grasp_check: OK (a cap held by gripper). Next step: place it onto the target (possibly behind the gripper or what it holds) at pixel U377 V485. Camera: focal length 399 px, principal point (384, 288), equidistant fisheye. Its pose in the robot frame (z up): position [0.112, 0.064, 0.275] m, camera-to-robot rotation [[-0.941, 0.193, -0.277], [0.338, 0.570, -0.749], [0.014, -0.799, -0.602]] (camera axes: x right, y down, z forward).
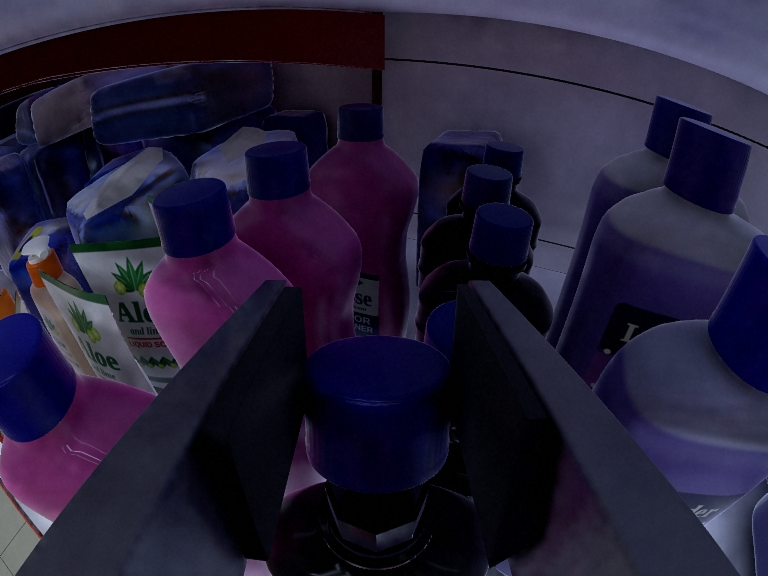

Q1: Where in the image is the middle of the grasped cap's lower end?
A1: (377, 445)
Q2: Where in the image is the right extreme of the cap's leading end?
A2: (447, 443)
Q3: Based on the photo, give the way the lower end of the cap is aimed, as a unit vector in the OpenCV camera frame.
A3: [-0.01, 0.96, 0.27]
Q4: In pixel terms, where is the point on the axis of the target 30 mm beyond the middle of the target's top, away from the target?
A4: (377, 407)
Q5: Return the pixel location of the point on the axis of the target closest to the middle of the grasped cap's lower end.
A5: (377, 461)
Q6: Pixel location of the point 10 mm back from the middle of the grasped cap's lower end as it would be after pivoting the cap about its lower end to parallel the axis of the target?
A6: (377, 417)
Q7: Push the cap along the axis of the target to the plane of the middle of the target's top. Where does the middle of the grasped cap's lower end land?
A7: (377, 470)
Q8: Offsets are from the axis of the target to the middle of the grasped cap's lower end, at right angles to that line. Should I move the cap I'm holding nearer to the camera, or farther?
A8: I should move it nearer.
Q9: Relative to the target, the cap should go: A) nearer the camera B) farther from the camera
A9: A
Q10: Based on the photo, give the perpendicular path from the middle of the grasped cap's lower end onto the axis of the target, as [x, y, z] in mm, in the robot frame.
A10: [1.3, 3.6, 0.0]
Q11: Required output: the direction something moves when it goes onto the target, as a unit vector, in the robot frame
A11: [0.00, 0.00, -1.00]
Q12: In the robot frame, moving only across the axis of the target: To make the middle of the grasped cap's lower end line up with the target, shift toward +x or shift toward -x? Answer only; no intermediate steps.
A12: +x
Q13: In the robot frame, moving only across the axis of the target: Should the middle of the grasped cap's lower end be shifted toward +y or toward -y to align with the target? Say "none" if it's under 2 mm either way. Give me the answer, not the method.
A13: +y
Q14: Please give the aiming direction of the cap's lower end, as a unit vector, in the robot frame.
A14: [0.12, 0.34, -0.93]
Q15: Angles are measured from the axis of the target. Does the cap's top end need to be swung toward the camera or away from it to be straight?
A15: The top end needs to be swung toward the camera.
